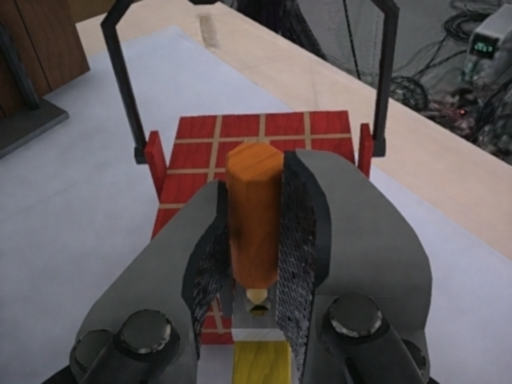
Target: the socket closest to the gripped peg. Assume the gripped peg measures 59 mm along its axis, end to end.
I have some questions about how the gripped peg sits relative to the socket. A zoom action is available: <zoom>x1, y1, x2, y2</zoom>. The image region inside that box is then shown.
<zoom>190, 210, 350, 370</zoom>
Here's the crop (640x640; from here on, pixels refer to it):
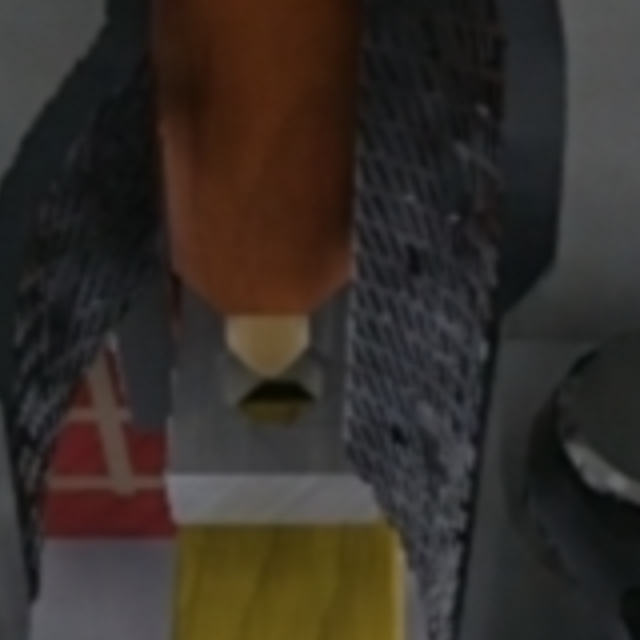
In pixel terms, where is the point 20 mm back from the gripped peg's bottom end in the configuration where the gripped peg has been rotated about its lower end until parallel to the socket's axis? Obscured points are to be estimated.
[248, 193]
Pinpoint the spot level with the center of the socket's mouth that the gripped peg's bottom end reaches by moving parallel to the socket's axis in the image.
[274, 407]
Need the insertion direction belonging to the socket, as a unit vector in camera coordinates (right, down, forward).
[0.07, 0.72, 0.69]
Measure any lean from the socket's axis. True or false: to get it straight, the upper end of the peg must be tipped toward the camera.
False
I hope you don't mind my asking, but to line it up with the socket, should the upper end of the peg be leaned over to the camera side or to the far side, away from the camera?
Far side
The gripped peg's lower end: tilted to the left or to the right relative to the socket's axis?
left
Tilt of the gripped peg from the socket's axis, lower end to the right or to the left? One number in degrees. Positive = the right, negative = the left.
-3
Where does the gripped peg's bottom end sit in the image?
[268, 358]
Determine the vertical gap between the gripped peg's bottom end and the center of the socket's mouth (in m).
0.0068 m
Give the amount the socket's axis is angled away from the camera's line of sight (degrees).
34°
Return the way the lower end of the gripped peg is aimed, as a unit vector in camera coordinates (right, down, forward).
[0.01, 0.68, 0.73]
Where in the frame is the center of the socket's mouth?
[273, 377]
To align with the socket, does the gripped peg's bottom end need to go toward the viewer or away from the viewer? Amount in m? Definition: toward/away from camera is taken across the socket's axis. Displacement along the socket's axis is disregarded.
away, 0.0028 m
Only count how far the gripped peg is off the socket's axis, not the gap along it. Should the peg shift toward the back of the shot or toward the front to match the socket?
Toward the back
